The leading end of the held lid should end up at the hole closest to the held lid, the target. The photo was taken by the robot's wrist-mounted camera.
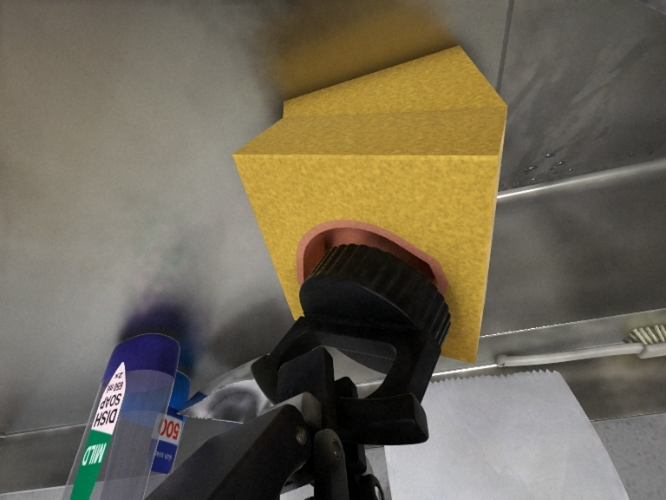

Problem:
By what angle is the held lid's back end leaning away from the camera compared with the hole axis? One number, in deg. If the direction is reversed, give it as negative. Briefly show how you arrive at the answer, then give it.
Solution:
If it were straight, the held lid would be seen about 51° from end-on
It's seen about 57° from end-on
Its back end leans 57 - 51 = 6° away from the camera, so its leading end points towards the camera
Answer: 6

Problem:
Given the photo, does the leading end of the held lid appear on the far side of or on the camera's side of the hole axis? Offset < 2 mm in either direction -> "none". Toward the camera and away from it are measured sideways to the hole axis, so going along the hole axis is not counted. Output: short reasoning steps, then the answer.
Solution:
Leading end at [380, 297], hole at [363, 282]
Gap along the axis ≈ 7.6 mm
Pushed straight in, it lands at [385, 286]
Its miss has a component of 6.0 px towards the camera
Scale that way ≈ 1.28 px/mm
Offset = 6.0 / 1.28 = 4.7 mm
Answer: Camera's side

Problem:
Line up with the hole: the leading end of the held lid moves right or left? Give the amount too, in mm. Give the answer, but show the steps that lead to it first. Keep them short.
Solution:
Leading end at [380, 297], hole at [363, 282]
Gap along the axis ≈ 7.6 mm
Pushed straight in, it lands at [385, 286]
Its miss has a component of 21.5 px right
Scale that way ≈ 1.98 px/mm
Offset = 21.5 / 1.98 = 10.9 mm
Answer: Left, 10.9 mm

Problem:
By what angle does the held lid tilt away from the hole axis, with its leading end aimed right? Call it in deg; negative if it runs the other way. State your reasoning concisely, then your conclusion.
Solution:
Leading end at [380, 297]
30 mm back along its center line: [350, 346]
If it were straight, that would be at [358, 346]
The difference has a component of 7.1 px left
At about 2.34 px/mm, that's 7.1 / 2.34 = 3.0 mm
Its back end leans asin(3.0 / 30) = 6° that way, so its leading end points right
Answer: 6

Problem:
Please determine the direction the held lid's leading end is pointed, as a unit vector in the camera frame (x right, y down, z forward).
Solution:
[0.51, -0.65, 0.57]
